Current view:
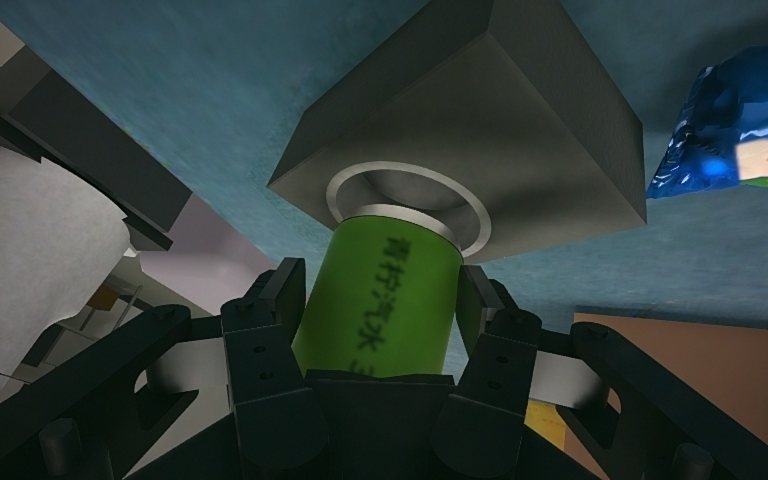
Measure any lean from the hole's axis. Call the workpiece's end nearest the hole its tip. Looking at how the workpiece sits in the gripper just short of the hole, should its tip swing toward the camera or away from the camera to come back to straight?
Its tip should swing 3.5° away from the camera.

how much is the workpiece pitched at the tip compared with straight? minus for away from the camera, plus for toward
+3.5°

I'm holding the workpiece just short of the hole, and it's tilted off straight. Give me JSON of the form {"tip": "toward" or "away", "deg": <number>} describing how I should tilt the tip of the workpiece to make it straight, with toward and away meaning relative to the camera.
{"tip": "away", "deg": 3.5}

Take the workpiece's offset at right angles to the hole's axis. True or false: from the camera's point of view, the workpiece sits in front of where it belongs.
False

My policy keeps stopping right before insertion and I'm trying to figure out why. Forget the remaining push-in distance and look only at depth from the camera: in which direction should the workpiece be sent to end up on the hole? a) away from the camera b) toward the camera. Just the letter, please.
b
